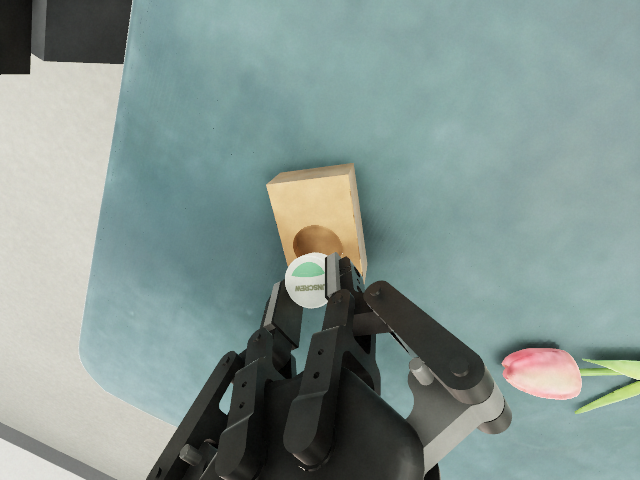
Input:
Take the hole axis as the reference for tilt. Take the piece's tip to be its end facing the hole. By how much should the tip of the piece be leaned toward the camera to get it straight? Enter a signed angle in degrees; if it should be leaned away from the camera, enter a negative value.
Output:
20.8°

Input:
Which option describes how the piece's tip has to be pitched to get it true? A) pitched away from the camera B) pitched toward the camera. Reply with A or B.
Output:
B

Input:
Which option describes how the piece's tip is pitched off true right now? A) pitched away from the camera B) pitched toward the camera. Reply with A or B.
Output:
A

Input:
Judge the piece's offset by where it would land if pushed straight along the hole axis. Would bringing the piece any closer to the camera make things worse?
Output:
No

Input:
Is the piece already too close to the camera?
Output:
No

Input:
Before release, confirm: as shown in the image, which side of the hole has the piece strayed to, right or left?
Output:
Right

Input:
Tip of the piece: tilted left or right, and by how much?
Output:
Right by 14.4°

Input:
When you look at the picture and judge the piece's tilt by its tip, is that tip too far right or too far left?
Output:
The tip is too far right.

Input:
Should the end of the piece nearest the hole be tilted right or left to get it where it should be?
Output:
left
